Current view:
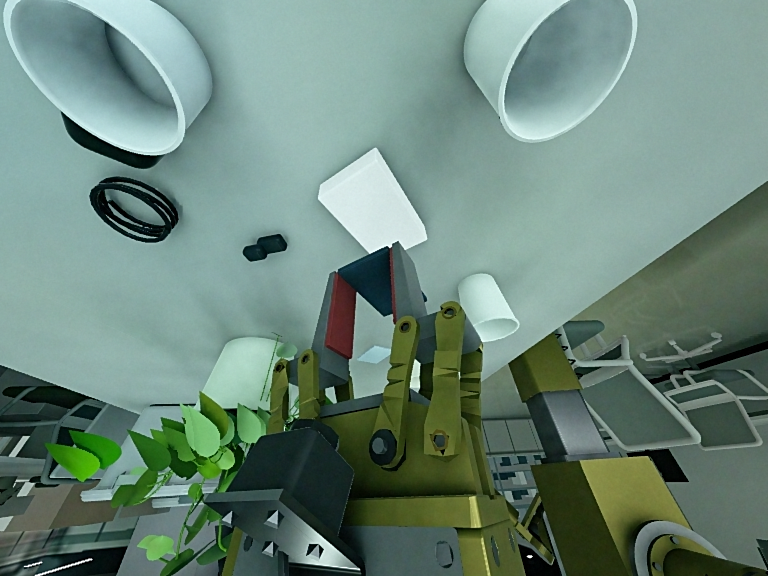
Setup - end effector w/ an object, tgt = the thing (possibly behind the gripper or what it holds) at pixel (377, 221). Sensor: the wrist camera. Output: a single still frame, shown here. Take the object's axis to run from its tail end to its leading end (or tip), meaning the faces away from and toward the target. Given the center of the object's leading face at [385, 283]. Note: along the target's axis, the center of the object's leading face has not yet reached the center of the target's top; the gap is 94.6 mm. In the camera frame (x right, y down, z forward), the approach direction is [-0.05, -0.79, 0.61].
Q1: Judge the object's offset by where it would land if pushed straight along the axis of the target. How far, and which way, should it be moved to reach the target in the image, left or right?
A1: 3 mm left
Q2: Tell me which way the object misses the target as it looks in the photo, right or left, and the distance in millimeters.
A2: Right, 3 millimeters
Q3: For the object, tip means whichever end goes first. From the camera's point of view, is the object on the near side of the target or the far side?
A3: The near side.
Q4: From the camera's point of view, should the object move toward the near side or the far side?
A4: Toward the far side.
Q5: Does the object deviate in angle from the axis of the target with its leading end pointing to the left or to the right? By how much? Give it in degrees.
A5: 1.6° right
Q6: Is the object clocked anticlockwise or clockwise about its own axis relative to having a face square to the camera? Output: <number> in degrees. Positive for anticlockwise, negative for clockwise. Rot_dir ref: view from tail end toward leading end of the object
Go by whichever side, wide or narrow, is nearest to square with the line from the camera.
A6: +29.3
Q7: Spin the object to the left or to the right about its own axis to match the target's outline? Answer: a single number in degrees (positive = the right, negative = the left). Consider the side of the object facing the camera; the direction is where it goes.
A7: -0.8
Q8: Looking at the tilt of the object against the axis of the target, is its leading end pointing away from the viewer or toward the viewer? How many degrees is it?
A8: 3.5° away
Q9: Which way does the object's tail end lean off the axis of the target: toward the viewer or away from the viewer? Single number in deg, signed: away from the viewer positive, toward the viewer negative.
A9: -3.5
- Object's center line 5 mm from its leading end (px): [385, 288]
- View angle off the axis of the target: 37.6°
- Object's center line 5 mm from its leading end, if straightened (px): [385, 289]
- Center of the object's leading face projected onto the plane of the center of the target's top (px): [379, 207]
